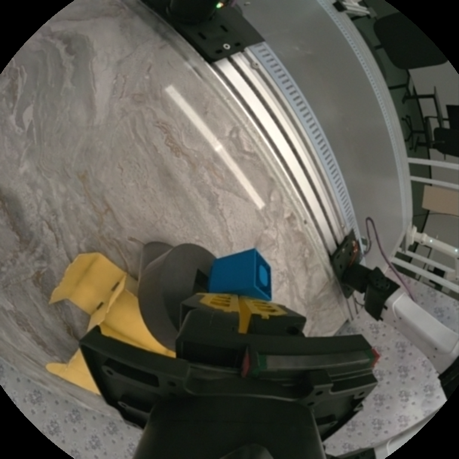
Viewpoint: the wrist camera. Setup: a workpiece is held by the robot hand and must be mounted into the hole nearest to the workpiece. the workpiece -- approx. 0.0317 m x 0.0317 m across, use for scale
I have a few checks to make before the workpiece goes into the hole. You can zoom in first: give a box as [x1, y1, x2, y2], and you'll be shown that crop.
[150, 230, 280, 360]
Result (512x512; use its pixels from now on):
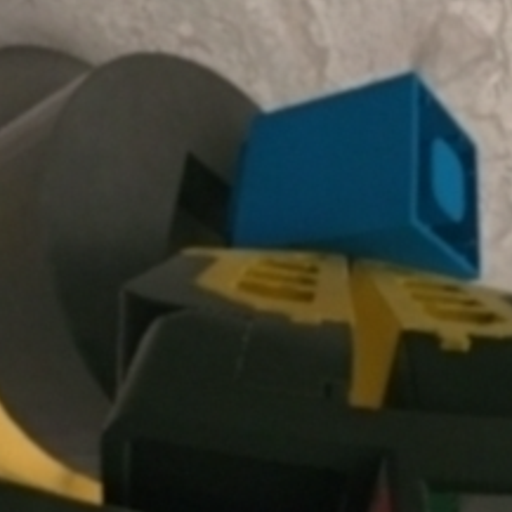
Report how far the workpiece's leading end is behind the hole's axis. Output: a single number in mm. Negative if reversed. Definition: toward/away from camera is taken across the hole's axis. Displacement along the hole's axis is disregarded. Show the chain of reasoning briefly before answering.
Leading end at (267, 215), hole at (229, 254)
Gap along the axis ≈ 13.5 mm
Pushed straight in, it lands at (222, 233)
Its miss has a component of 1.4 px away from the viewer
Scale that way ≈ 2.67 px/mm
Offset = 1.4 / 2.67 = 0.5 mm
=> +0.5
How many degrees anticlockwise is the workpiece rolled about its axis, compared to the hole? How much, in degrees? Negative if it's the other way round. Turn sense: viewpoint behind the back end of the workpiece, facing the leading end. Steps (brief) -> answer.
Across its leading end, its midline runs from (260, 271) to (274, 163)
Matched to the hole, that would run from (254, 267) to (279, 167)
So it's rolled about 9° anticlockwise
=> +9
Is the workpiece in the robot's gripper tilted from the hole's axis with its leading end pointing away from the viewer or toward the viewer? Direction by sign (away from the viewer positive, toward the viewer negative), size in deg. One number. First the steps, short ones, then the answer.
If it were straight, the workpiece would be seen about 56° from end-on
It's seen about 56° from end-on
Its back end leans 56 - 56 = 0°
=> 0
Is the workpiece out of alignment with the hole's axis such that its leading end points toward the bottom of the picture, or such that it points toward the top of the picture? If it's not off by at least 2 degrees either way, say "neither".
up
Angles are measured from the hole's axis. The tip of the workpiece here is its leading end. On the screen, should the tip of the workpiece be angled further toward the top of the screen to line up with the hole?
No
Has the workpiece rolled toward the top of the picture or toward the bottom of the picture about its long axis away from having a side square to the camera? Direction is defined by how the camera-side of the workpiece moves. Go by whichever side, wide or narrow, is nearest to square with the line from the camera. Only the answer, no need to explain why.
up
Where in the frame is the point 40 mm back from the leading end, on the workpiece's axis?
(436, 181)
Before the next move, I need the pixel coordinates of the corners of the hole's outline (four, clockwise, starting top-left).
(187, 150), (286, 230), (273, 357), (157, 283)
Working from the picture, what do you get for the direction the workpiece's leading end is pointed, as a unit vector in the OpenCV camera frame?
[-0.84, 0.30, 0.45]
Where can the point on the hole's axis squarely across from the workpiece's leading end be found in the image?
(275, 237)
